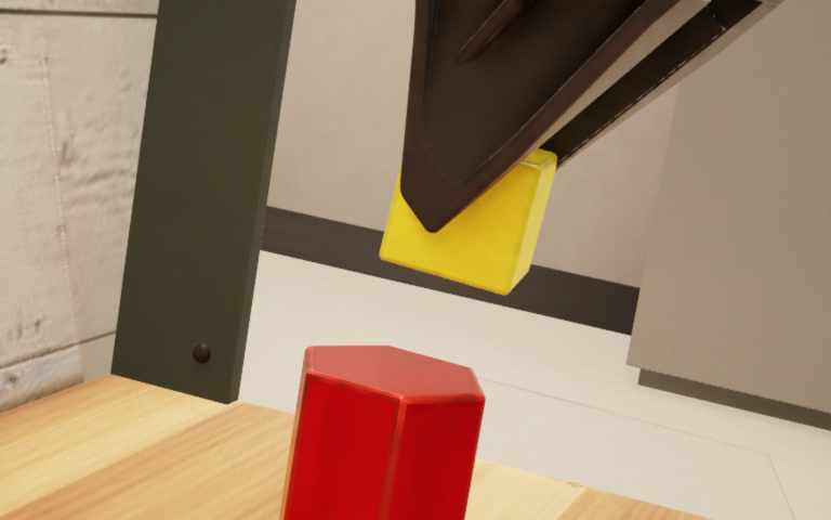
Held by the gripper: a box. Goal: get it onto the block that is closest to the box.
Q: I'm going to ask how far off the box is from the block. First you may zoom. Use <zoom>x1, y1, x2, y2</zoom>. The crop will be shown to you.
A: <zoom>250, 70, 700, 520</zoom>
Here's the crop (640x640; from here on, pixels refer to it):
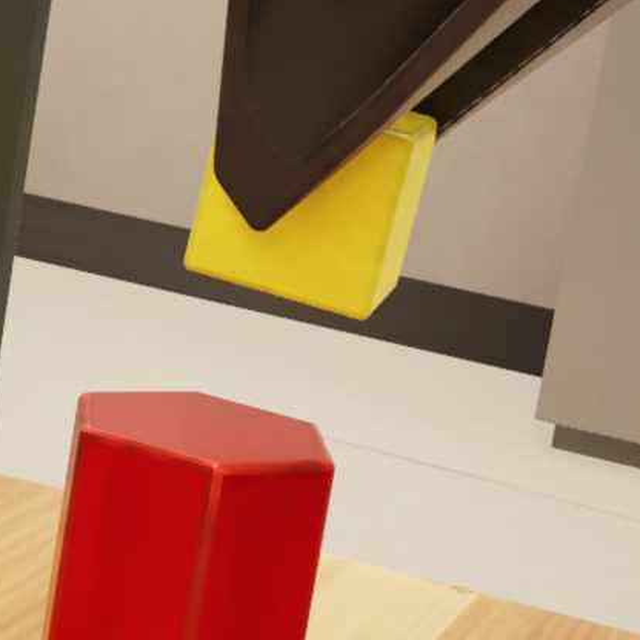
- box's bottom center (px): (291, 280)
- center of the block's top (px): (204, 424)
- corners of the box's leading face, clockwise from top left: (180, 268), (222, 240), (395, 290), (366, 323)
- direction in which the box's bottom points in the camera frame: [-0.24, 0.95, 0.21]
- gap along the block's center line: 1.90 cm
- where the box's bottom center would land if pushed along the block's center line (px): (271, 396)

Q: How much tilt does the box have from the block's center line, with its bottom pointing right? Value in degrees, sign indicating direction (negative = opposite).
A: -5

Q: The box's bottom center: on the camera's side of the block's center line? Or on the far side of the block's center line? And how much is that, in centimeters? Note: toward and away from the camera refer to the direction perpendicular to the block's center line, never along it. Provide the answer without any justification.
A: 2.45 cm to the far side

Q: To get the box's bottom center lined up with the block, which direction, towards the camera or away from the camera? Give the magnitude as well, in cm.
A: 2.45 cm towards

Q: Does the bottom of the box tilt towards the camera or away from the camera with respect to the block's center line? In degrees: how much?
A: 2° away

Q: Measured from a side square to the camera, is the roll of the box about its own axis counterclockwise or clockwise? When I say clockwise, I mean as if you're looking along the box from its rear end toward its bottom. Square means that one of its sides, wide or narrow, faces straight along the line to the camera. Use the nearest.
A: clockwise

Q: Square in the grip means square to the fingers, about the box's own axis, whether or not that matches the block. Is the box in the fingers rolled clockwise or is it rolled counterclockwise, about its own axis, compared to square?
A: counterclockwise
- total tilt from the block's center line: 5°
